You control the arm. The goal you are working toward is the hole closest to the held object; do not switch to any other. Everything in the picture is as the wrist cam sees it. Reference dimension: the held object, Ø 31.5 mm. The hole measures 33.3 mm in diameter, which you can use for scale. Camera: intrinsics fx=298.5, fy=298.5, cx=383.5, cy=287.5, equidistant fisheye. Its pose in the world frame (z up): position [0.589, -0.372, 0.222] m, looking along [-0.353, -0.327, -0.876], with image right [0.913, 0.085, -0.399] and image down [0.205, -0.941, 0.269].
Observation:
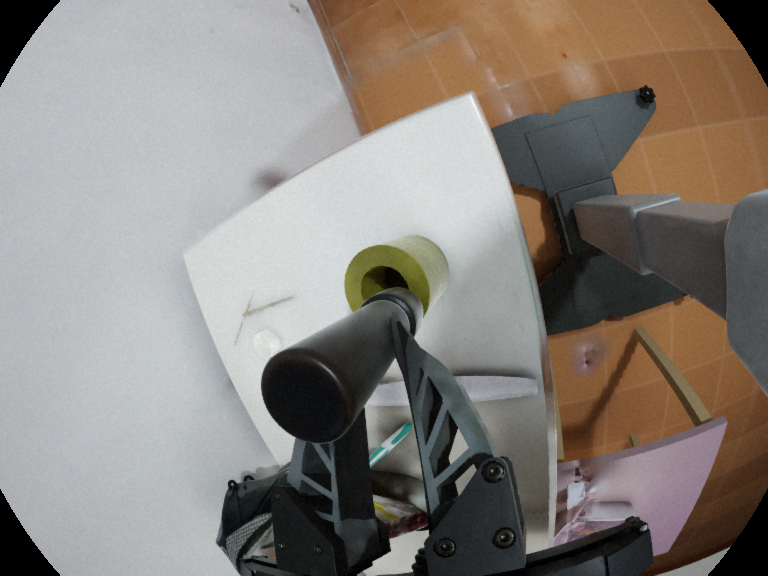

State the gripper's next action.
Swing the held object's back end 9° to the left and 10° toward the bottom of the picture, pivoting on its leading end. Shift the held object 11.9 mm to the left and 10.0 mm toward the top of the picture. Then slide it straight in.
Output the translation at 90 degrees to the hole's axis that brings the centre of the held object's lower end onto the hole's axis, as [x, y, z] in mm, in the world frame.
[-12.7, 8.8, 0.0]
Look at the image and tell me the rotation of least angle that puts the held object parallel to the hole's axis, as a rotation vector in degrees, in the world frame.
[11, -8, 0]
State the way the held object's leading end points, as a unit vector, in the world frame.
[-0.14, -0.19, -0.97]
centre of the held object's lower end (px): (398, 311)
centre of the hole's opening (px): (384, 291)
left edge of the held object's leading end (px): (374, 308)
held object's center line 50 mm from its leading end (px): (377, 332)
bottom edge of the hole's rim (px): (384, 316)
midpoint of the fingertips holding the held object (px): (365, 324)
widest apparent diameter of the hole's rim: 53 px
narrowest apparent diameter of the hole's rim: 46 px
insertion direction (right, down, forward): [0.40, -0.27, 0.88]
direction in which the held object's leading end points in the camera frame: [0.24, -0.11, 0.96]
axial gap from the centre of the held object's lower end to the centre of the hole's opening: 4.9 mm
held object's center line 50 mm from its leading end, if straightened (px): (360, 347)
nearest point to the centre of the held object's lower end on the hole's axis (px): (381, 293)
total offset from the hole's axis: 15.5 mm
